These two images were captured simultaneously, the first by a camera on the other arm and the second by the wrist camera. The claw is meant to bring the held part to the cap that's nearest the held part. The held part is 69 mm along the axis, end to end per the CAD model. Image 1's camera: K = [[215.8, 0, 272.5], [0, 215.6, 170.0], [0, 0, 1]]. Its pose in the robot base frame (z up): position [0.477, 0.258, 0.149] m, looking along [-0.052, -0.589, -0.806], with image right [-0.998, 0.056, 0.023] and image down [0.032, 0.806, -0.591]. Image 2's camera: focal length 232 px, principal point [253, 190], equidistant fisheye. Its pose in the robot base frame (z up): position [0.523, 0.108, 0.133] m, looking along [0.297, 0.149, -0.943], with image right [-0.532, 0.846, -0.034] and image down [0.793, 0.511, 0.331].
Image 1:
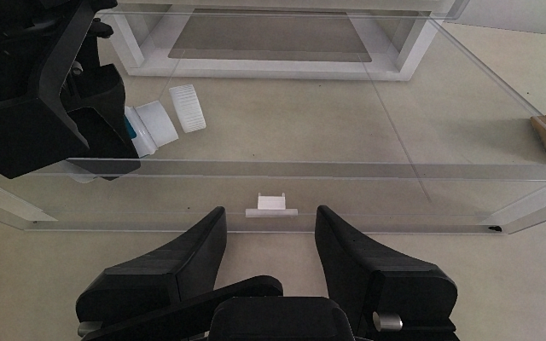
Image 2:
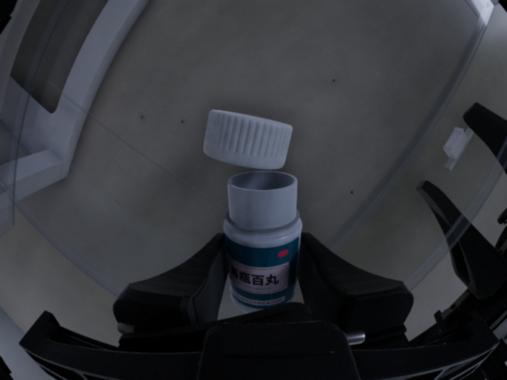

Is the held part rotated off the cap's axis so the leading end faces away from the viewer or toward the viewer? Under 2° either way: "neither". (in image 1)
Away
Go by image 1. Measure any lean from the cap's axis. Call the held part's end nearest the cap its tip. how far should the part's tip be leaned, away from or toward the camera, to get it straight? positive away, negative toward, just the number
-11°
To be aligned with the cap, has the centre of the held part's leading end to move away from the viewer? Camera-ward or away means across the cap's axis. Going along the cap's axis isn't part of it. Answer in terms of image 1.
Yes
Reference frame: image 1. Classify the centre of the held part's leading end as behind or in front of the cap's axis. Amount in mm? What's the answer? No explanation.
In front, 9.1 mm
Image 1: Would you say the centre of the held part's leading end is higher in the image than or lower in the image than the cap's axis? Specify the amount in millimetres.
Lower, 4.6 mm
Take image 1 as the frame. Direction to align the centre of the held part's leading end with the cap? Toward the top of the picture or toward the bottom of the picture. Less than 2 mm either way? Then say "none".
Up
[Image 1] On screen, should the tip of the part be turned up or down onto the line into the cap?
down
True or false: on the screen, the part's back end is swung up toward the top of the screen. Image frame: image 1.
False
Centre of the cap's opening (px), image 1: [177, 111]
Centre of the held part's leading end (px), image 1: [168, 120]
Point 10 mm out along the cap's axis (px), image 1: [164, 114]
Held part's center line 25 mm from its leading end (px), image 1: [134, 133]
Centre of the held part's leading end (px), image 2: [262, 179]
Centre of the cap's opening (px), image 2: [243, 156]
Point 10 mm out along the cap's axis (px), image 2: [239, 178]
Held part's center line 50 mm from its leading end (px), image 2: [263, 270]
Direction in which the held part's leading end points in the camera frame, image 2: [-0.02, -0.95, -0.33]
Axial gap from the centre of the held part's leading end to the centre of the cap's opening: 8.0 mm
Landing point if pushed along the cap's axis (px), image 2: [266, 162]
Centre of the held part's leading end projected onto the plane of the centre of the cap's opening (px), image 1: [178, 117]
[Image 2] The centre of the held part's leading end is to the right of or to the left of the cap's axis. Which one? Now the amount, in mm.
Right, 10.1 mm
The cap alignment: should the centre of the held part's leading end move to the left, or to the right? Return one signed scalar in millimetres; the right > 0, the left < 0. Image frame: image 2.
-10.1
